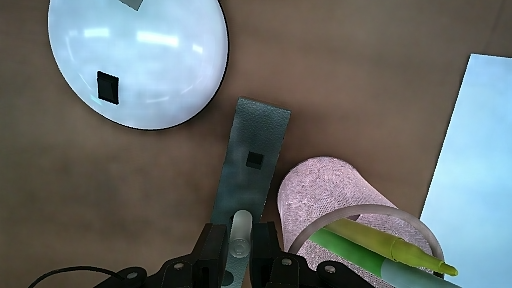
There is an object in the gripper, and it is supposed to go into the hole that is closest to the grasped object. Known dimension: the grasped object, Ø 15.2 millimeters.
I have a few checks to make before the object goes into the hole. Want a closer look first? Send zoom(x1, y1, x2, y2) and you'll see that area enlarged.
zoom(210, 170, 310, 270)
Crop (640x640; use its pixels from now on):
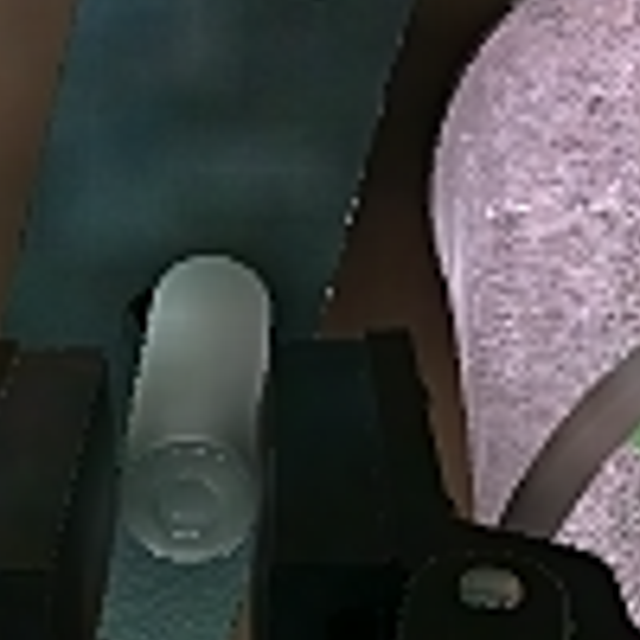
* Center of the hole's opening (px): (182, 342)
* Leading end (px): (211, 307)
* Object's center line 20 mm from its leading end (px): (200, 398)
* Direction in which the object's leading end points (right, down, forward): [0.01, -0.22, 0.97]
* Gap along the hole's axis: 2.6 mm
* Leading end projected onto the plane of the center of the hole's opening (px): (212, 297)
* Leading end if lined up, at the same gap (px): (180, 353)
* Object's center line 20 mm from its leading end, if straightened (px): (197, 401)
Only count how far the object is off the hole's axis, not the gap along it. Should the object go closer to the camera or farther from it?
Farther
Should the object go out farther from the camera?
Yes
